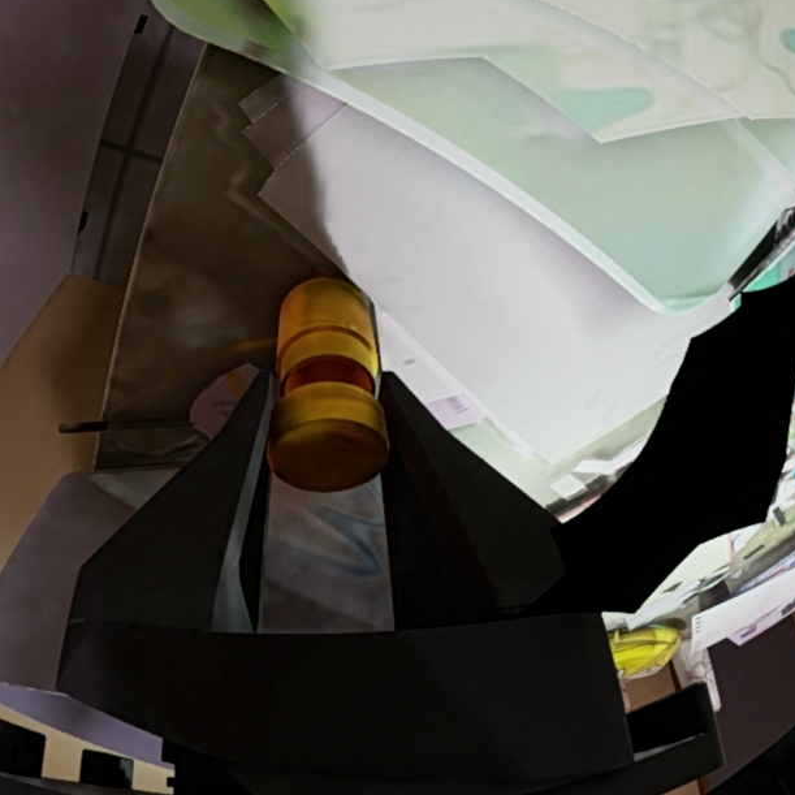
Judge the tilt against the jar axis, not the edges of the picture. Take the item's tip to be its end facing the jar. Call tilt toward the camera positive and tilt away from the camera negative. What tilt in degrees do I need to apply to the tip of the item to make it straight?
-3.0°
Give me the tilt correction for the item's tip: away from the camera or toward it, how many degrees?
Away from the camera, 3.0°
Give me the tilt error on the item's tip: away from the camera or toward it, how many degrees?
Toward the camera, 3.0°
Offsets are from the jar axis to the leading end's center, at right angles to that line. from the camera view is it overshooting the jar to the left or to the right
to the left
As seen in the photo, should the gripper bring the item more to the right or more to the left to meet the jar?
It should bring it more to the right.
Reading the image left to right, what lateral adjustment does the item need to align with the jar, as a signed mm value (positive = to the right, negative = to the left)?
+0.6 mm
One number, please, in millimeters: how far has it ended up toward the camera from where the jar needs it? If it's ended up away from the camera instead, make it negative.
-2.6 mm
